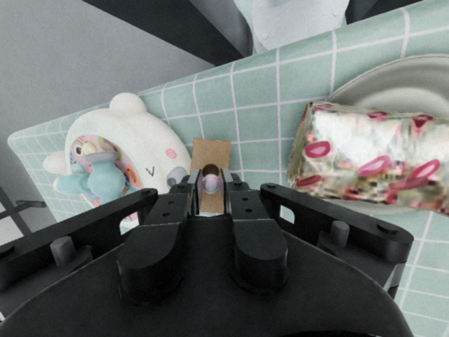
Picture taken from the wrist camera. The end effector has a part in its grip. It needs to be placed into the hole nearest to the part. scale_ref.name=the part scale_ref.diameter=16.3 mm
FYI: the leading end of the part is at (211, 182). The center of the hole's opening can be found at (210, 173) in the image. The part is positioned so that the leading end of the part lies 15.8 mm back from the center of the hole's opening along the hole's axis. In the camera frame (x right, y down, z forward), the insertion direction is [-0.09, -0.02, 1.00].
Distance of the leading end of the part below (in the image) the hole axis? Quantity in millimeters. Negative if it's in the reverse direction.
+7.8
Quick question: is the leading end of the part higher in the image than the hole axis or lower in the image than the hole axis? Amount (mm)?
lower, 7.8 mm
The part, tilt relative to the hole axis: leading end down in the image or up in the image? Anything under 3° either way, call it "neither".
neither
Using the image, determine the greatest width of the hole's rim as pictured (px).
19 px
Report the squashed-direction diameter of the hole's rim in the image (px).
18 px
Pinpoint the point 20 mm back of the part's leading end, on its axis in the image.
(211, 185)
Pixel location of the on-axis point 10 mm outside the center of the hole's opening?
(210, 173)
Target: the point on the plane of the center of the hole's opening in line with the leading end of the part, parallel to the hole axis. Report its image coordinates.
(211, 180)
